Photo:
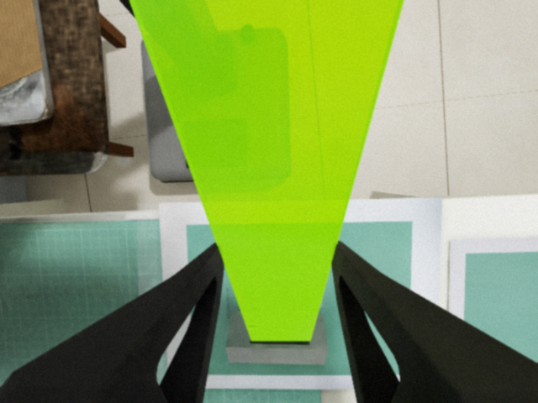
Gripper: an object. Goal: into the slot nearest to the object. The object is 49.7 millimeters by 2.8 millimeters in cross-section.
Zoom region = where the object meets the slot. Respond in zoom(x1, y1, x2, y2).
zoom(150, 110, 410, 370)
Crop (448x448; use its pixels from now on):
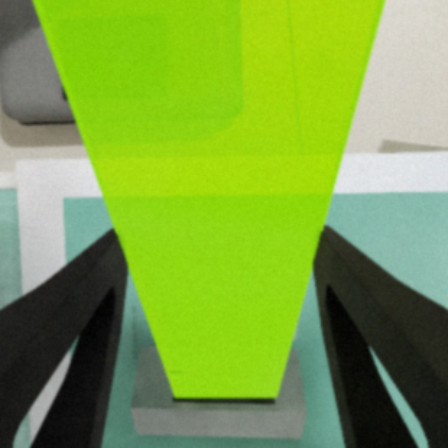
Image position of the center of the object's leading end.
(225, 394)
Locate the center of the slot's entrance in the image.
(223, 399)
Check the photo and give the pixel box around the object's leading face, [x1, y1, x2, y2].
[175, 391, 276, 398]
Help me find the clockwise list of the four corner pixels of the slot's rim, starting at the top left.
(172, 395), (274, 397), (275, 404), (172, 402)
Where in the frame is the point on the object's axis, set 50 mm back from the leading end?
(224, 361)
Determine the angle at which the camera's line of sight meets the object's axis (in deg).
14°
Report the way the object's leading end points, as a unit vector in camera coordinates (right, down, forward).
[0.05, 0.66, 0.75]
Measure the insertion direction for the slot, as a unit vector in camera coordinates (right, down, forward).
[0.03, 0.81, 0.58]
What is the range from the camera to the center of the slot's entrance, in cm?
25.4 cm
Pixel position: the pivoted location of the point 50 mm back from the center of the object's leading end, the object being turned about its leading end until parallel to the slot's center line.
(225, 334)
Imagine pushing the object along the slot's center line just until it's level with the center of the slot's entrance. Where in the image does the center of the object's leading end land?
(225, 398)
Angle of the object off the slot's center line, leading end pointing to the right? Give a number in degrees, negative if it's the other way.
1
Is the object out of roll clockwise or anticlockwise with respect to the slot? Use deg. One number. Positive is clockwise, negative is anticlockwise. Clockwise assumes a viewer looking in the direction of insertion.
-1
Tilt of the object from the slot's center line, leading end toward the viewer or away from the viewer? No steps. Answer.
Away
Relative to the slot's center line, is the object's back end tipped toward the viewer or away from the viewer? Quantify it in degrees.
Toward, 13°
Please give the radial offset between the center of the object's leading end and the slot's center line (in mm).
1.2 mm
